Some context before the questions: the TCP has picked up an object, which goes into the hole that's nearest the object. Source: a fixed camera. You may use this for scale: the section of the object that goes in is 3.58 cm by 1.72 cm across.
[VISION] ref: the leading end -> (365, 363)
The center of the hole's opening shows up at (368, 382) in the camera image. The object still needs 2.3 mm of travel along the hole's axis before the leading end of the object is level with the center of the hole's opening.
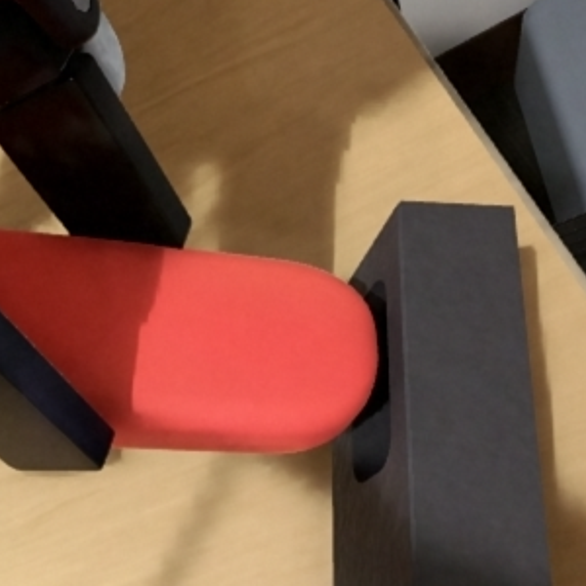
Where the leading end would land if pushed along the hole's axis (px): (378, 364)

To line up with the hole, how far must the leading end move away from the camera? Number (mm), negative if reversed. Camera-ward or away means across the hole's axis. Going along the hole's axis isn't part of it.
4.1

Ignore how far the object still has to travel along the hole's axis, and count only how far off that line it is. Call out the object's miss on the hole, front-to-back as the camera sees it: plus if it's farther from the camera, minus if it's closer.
-4.1 mm

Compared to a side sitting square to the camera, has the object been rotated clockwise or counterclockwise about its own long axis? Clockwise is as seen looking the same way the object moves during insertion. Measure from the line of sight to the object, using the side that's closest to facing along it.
Counterclockwise
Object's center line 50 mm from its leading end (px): (99, 342)

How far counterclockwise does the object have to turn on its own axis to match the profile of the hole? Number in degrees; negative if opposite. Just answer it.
-5

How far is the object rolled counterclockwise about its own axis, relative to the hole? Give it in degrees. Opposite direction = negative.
5

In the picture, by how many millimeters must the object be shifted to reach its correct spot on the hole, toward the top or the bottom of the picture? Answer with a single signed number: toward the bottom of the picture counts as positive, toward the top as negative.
+3.5 mm

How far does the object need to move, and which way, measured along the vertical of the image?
3.5 mm toward the bottom
